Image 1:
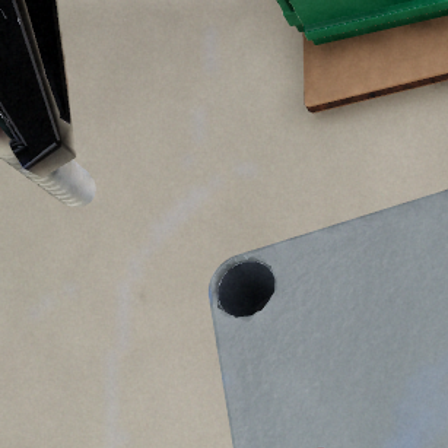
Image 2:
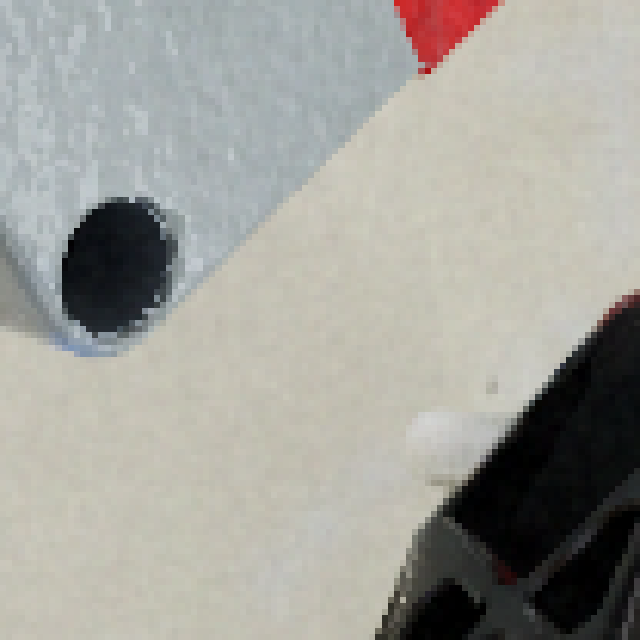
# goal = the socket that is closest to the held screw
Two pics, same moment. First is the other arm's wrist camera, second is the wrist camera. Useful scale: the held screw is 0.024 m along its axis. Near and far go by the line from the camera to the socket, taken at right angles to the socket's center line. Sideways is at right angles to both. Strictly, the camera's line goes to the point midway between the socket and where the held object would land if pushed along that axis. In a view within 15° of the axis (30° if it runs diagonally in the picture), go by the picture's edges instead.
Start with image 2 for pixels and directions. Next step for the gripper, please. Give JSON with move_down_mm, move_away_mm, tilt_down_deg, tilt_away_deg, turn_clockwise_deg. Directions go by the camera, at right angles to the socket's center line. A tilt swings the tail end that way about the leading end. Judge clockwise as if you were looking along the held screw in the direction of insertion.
{"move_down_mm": -3.6, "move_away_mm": -4.6, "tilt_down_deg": 12, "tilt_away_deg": -1, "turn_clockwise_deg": 0}
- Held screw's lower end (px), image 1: (80, 191)
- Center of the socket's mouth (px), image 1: (244, 287)
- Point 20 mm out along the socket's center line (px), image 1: (147, 195)
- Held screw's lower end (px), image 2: (422, 447)
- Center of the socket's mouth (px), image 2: (118, 269)
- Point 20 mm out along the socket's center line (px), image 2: (354, 351)
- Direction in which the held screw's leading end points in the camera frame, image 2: [-0.79, -0.05, 0.62]
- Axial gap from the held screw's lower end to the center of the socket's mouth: 23 mm
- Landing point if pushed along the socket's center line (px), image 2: (152, 347)
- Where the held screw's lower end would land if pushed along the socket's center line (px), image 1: (203, 296)
